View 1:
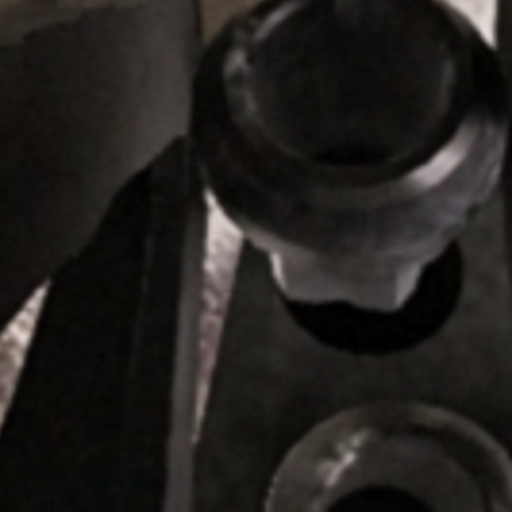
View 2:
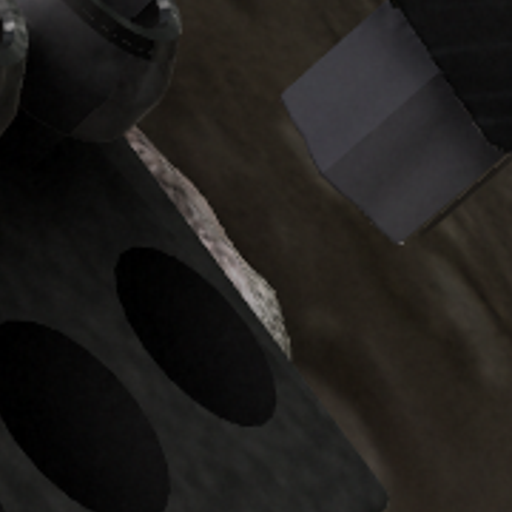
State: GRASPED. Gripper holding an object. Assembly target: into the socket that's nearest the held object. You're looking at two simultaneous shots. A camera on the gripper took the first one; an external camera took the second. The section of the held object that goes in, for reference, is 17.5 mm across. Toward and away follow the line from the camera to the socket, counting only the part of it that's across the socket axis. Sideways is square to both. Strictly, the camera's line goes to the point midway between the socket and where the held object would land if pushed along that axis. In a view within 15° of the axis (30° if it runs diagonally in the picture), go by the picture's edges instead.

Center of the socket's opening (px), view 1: (369, 268)
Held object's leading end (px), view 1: (352, 223)
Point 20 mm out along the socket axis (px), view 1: (389, 195)
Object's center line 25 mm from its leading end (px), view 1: (348, 96)
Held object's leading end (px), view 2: (352, 168)
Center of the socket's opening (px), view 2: (196, 336)
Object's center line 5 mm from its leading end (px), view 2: (398, 128)
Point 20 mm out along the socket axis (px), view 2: (370, 190)
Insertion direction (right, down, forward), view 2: [-0.69, 0.55, 0.46]
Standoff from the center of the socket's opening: 19 mm
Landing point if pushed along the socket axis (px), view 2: (191, 305)
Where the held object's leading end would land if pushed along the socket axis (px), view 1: (338, 288)
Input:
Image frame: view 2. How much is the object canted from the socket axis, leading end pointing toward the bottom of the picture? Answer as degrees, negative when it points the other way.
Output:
0.5
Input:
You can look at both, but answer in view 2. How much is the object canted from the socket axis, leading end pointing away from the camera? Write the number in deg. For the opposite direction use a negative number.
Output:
-4.6
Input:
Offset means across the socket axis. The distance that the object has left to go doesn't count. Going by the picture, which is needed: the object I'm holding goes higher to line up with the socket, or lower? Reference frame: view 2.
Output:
lower
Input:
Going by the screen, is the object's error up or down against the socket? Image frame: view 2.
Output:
The error is up on the screen.
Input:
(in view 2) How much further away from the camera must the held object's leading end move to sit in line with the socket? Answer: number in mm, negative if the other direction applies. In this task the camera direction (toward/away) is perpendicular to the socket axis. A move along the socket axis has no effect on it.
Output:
-3
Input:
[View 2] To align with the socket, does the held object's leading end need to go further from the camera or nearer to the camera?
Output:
Nearer
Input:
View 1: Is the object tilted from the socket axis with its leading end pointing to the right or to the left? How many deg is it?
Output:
Right, 4.4°
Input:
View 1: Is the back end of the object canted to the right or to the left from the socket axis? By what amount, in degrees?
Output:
Left, 4.4°
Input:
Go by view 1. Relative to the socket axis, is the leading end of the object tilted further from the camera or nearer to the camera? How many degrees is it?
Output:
Further, 1.5°
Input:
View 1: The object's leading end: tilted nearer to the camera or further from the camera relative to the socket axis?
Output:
Further
